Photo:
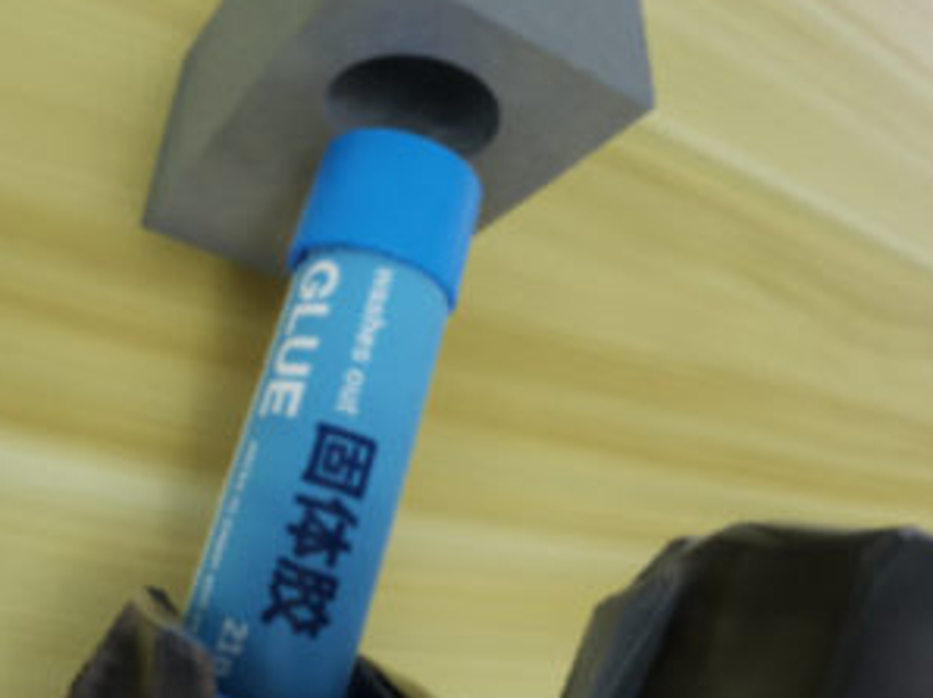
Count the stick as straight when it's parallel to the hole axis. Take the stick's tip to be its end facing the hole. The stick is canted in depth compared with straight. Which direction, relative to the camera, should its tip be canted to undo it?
Away from the camera
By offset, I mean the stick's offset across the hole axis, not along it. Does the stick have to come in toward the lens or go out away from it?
in
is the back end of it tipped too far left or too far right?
left
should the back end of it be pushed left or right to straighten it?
right
